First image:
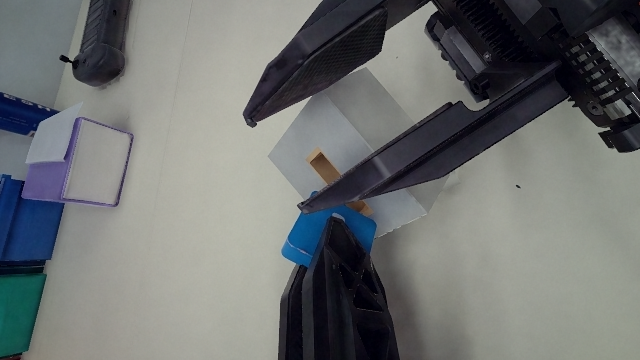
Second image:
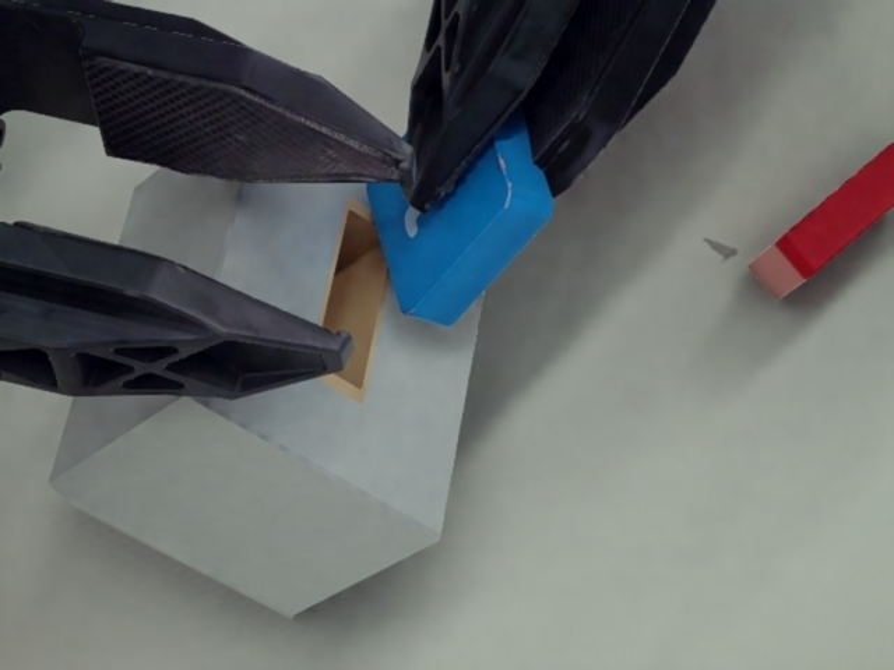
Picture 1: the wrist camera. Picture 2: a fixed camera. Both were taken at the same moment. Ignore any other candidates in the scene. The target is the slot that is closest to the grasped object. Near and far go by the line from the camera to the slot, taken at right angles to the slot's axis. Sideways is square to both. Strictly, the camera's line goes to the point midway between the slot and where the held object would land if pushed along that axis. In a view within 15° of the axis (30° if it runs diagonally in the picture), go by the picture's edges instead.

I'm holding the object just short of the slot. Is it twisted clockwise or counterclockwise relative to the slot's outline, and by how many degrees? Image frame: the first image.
Counterclockwise, 16 degrees.
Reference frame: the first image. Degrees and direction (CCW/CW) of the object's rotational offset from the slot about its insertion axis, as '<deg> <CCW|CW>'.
16 CCW
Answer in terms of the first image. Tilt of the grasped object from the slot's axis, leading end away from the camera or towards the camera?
Away
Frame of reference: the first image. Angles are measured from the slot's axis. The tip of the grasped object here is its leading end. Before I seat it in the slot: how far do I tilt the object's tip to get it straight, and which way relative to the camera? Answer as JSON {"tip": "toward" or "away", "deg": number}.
{"tip": "toward", "deg": 5}
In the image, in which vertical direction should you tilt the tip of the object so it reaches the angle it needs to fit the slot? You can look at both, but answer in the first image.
Down
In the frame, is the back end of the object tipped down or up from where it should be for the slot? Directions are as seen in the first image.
down
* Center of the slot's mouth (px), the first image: (338,185)
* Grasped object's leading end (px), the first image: (341,211)
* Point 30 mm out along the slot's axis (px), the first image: (297,221)
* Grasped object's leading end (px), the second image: (403,256)
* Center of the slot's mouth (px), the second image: (355,297)
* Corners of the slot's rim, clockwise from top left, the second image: (348,208), (393,237), (361,390), (314,362)
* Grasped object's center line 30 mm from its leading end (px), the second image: (505,141)
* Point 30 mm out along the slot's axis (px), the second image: (467,225)
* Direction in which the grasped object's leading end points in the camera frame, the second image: [-0.57, 0.61, 0.55]
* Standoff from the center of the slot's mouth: 4 mm
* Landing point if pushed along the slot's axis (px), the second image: (389,265)
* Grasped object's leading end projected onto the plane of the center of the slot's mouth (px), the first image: (346,207)
